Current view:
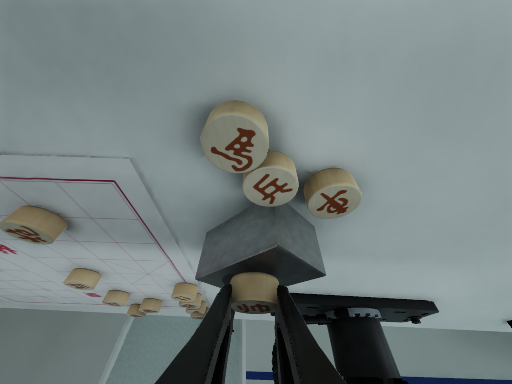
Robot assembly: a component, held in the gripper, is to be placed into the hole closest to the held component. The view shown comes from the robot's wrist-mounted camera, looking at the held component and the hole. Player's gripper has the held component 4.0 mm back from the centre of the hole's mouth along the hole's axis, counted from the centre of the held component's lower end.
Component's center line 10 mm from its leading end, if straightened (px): (254, 302)
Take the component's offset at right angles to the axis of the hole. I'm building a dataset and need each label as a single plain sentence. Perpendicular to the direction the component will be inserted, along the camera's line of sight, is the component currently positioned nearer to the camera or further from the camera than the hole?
It is positioned nearer to the camera.
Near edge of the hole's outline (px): (246, 271)
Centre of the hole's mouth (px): (246, 281)
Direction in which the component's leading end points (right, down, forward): [0.02, -0.71, 0.71]
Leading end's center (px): (254, 280)
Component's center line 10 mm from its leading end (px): (254, 302)
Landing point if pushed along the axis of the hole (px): (254, 272)
